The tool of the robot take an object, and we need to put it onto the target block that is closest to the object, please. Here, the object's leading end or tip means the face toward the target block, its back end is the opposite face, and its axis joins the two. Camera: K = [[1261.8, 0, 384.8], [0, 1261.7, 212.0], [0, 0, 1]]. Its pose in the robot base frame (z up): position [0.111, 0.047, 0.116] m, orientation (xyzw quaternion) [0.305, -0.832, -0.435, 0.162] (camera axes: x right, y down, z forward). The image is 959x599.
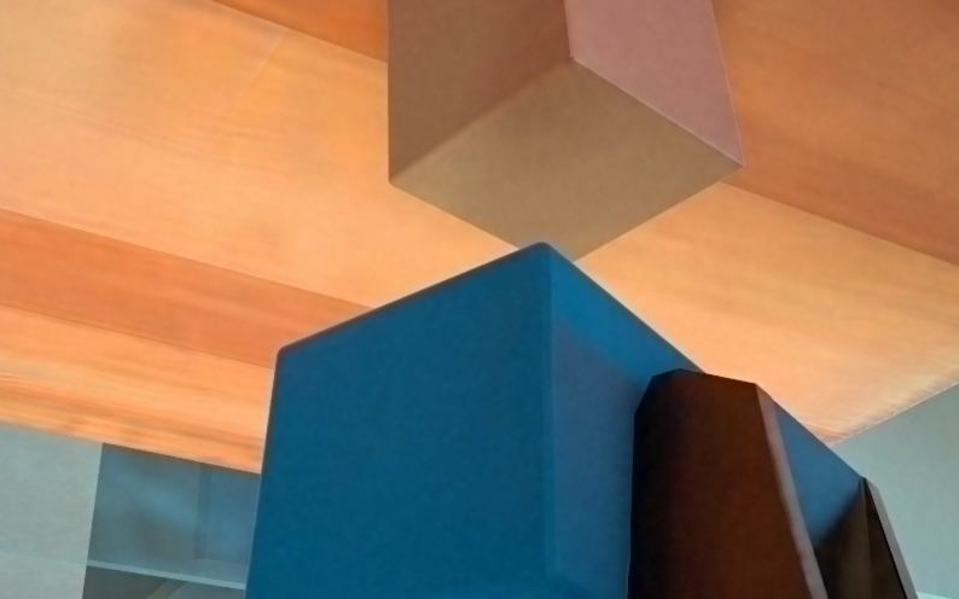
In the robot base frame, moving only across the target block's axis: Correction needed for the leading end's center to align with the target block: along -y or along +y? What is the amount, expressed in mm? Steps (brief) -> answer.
Move right ≈ -0.1 mm, along [-0.63, -0.77, 0.00]
Move farther from the camera ≈ 1.2 mm, along [-0.77, 0.63, 0.00]
y: -0.1 × -0.77 + 1.2 × 0.63 = 0.8 mm
Final answer: 0.8 mm +y
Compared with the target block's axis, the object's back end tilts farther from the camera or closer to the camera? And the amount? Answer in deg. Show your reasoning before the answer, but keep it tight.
If it were straight, the object would be seen about 65° from end-on
It's seen about 63° from end-on
Its back end leans 65 - 63 = 2° closer to the camera, so its leading end points farther from the camera
Final answer: 2° closer
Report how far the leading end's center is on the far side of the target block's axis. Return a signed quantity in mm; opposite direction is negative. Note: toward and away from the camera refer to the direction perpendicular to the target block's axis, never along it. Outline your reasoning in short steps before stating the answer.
Leading end at [593, 428], target block at [565, 176]
Gap along the axis ≈ 31.8 mm
Pushed straight on, it lands at [565, 170]
Its miss has a component of 6.0 px closer to the camera
Scale that way ≈ 5.18 px/mm
Offset = 6.0 / 5.18 = 1.2 mm
Final answer: -1.2
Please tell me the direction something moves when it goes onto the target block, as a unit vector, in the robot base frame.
[0.00, 0.00, -1.00]
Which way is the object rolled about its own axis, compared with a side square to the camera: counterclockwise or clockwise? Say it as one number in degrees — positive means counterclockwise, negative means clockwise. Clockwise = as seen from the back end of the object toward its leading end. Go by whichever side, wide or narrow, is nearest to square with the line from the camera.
+32
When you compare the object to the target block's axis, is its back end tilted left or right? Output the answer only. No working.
left
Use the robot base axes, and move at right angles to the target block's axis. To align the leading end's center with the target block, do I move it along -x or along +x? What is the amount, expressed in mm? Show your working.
Move right ≈ -0.1 mm, along [-0.63, -0.77, 0.00]
Move farther from the camera ≈ 1.2 mm, along [-0.77, 0.63, 0.00]
x: -0.1 × -0.63 + 1.2 × -0.77 = -0.9 mm
Final answer: 0.9 mm -x
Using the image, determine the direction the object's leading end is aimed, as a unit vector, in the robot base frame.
[-0.07, -0.02, -1.00]
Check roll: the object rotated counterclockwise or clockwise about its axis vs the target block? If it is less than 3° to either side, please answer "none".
clockwise
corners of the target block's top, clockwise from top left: [382, 184], [571, 53], [752, 167], [561, 273]
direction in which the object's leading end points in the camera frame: [0.06, -0.80, 0.60]
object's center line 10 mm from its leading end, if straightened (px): [603, 526]
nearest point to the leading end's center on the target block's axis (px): [593, 433]
